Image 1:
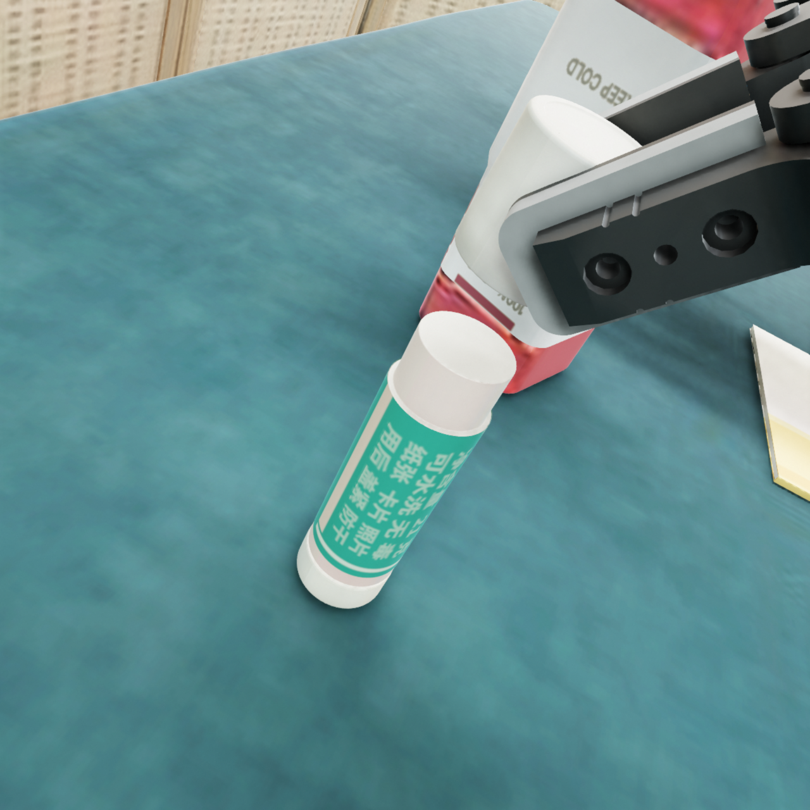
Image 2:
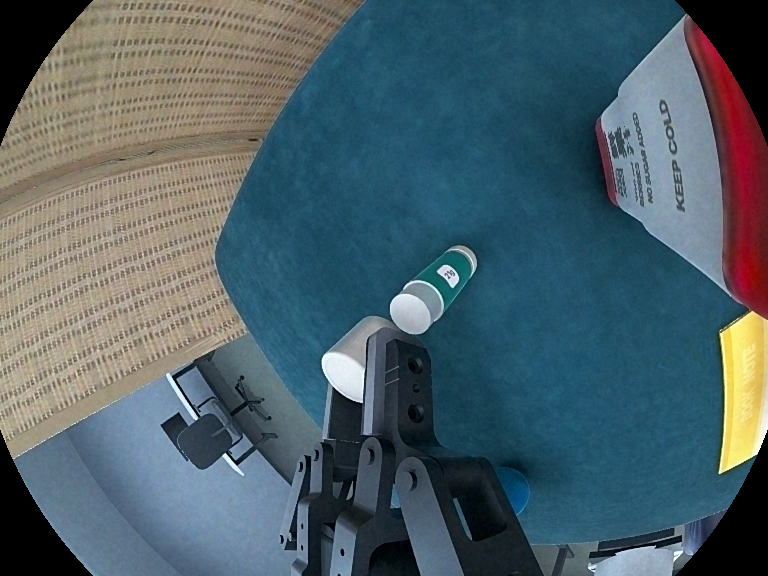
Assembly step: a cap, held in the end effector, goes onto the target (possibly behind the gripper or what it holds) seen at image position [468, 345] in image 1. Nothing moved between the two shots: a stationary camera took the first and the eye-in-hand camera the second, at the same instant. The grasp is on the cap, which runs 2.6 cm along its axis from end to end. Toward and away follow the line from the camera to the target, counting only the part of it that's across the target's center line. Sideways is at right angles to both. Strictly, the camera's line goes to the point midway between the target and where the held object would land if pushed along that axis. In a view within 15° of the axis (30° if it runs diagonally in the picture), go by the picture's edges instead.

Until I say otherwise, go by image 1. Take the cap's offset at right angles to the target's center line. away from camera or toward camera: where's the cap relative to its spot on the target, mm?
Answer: toward camera, 2.9 mm
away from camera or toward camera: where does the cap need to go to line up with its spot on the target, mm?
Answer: away from camera, 2.9 mm
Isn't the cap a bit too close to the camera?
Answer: Yes
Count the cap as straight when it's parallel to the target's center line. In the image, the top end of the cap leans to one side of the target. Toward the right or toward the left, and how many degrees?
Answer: Toward the right, 3°
